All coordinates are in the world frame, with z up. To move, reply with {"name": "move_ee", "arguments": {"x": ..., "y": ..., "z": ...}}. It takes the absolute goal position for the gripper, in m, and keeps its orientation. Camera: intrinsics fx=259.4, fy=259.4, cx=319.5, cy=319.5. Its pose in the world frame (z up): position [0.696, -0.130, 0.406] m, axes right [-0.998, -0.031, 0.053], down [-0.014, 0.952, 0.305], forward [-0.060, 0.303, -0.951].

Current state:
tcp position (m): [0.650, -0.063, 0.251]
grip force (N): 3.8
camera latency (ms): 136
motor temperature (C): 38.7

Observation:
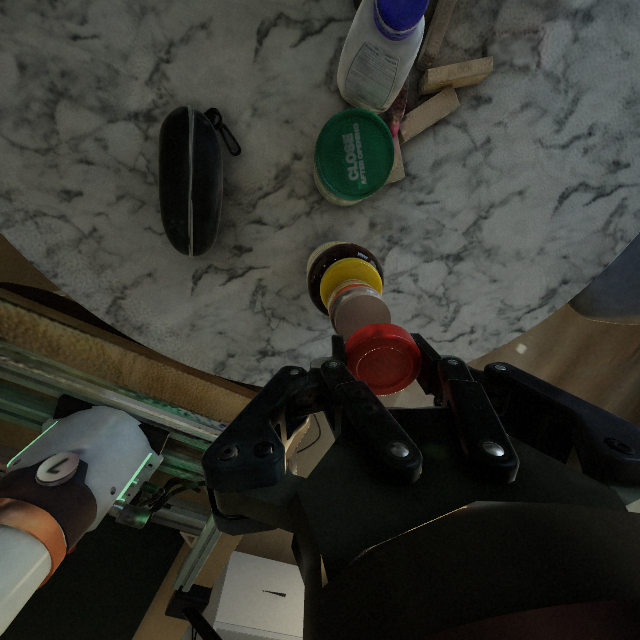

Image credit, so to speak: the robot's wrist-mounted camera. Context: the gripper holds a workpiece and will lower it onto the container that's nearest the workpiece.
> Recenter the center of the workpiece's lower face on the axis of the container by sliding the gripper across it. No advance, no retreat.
{"name": "move_ee", "arguments": {"x": 0.653, "y": -0.072, "z": 0.251}}
